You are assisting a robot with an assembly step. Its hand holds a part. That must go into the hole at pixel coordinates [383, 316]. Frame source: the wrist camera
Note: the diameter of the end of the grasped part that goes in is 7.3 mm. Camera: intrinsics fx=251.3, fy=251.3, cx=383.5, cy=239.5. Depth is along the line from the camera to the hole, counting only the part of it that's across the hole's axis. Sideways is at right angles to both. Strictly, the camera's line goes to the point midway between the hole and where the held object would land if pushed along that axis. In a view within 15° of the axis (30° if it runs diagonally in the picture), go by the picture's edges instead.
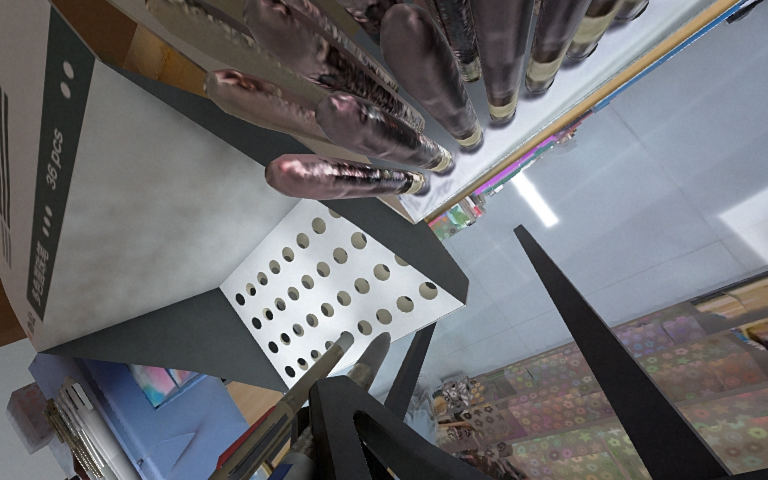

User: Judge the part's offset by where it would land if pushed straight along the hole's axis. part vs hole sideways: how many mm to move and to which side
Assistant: 8.2 mm, left
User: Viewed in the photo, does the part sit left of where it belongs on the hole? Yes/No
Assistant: No
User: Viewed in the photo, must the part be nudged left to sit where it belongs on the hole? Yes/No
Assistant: Yes
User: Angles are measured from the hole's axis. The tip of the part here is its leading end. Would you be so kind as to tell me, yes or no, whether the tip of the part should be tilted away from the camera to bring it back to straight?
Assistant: No
